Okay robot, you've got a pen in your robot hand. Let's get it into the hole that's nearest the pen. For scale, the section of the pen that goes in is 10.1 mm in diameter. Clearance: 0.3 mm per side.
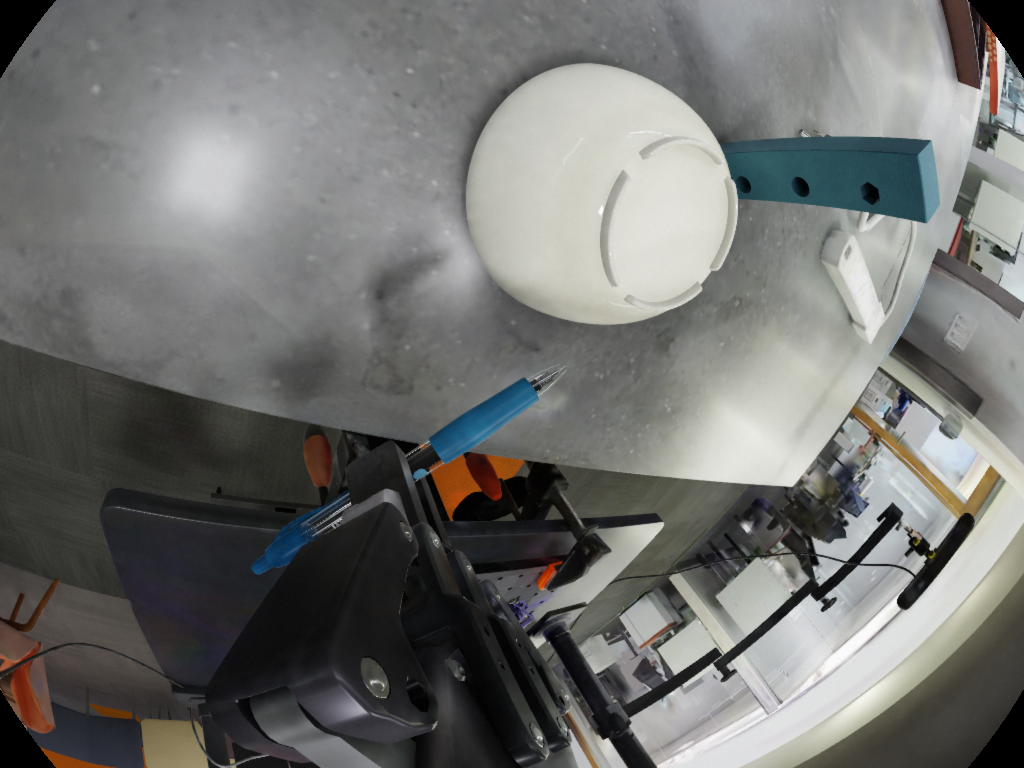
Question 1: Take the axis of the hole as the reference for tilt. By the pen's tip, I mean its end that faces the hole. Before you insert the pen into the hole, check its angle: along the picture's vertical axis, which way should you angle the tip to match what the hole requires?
Up

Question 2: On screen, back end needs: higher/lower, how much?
Lower, 2°

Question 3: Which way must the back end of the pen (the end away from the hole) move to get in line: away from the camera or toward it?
Away from the camera

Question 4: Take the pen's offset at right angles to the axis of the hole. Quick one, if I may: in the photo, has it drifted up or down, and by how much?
Down, 3.0 mm

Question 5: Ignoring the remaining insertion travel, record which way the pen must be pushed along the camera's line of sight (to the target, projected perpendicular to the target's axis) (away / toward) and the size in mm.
Toward, 4.0 mm

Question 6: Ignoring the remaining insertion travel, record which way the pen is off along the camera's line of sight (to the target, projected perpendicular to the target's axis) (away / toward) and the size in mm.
Away, 4.0 mm

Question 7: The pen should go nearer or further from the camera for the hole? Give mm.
Nearer, 4.0 mm.
